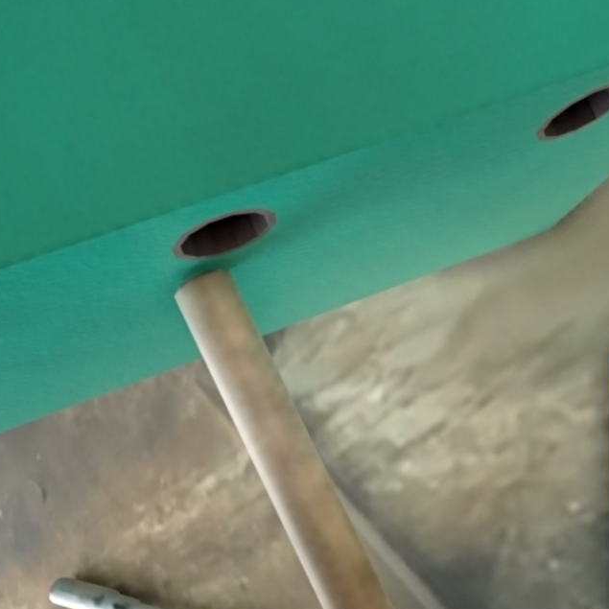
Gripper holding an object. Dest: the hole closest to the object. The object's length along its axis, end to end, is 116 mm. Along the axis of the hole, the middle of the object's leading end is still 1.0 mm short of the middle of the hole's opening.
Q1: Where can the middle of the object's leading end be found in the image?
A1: [200, 279]
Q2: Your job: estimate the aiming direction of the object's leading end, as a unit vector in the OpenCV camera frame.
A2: [-0.44, -0.89, 0.07]
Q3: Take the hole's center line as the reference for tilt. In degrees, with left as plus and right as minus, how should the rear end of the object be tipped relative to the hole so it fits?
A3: +4°
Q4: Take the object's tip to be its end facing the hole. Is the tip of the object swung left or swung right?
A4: It's swung left.
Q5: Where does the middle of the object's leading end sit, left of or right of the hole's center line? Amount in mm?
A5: 6.1 mm left
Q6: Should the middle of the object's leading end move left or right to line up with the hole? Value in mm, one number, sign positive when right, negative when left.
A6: 6.1
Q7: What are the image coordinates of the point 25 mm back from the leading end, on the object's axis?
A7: [265, 415]
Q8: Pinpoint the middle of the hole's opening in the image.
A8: [225, 235]
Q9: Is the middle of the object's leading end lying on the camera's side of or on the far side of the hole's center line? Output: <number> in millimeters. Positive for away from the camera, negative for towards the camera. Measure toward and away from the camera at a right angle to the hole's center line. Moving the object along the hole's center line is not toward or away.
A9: 12.8
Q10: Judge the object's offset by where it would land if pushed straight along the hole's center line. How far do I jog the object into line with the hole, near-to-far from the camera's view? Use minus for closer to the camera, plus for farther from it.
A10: -12.8 mm
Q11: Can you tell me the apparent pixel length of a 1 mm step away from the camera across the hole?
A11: 2.4
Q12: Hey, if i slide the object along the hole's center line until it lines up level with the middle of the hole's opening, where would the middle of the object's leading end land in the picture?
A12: [198, 274]
